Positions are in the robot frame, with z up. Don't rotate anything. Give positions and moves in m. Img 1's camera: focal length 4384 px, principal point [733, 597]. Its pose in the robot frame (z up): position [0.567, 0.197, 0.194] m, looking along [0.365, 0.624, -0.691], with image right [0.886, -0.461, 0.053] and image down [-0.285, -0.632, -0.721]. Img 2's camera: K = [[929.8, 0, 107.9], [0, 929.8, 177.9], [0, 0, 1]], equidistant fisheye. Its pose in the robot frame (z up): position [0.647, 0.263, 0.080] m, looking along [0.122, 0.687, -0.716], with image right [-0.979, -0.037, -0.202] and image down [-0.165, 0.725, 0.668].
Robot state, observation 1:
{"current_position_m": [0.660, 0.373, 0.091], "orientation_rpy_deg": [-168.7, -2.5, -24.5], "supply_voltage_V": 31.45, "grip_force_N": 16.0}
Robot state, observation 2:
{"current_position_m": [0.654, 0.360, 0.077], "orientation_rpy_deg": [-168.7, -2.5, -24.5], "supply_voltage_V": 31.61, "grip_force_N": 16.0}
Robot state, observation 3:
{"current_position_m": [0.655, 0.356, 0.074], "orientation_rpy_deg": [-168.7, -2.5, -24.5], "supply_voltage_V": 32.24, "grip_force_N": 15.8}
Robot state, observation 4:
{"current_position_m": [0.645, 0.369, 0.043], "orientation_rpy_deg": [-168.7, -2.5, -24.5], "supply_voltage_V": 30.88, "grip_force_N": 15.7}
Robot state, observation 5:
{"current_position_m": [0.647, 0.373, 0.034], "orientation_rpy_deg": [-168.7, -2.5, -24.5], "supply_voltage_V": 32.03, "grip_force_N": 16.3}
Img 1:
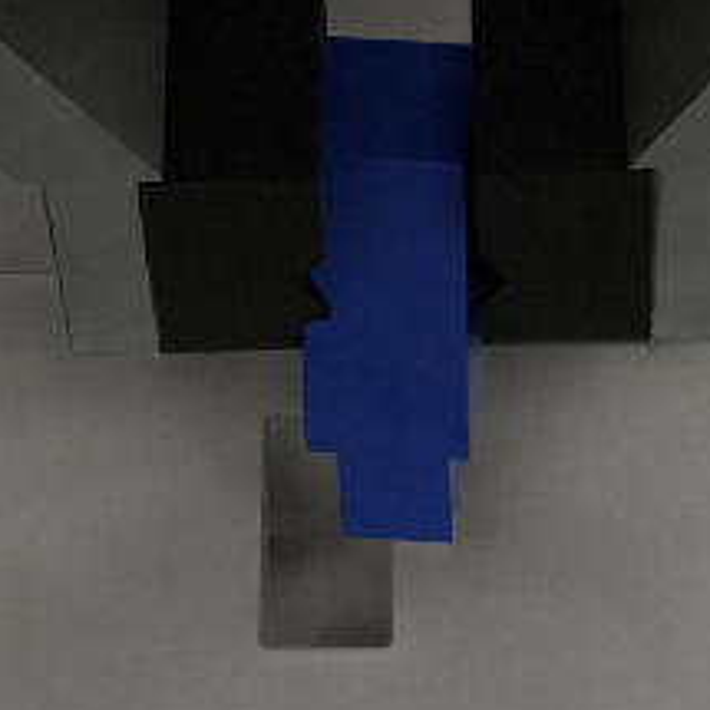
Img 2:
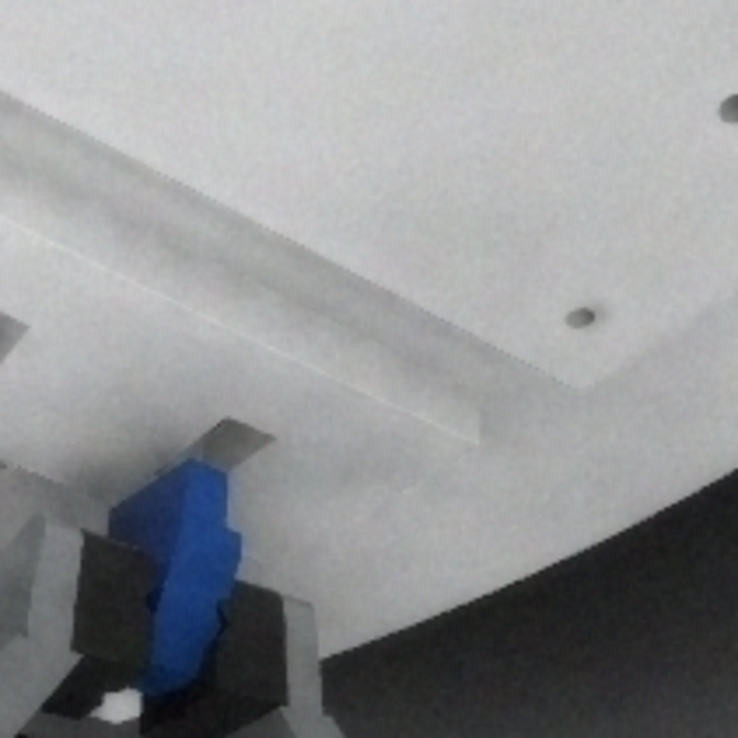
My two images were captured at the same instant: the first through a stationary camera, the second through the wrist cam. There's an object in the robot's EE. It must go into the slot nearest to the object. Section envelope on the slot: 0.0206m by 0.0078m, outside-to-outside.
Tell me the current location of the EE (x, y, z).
[0.647, 0.373, 0.034]

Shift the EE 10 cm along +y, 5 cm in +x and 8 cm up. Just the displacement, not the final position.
[0.050, 0.100, 0.080]

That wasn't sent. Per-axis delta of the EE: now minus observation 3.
[-0.008, 0.017, -0.040]

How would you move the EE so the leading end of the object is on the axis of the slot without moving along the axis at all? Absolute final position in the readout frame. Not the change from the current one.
[0.642, 0.375, 0.034]
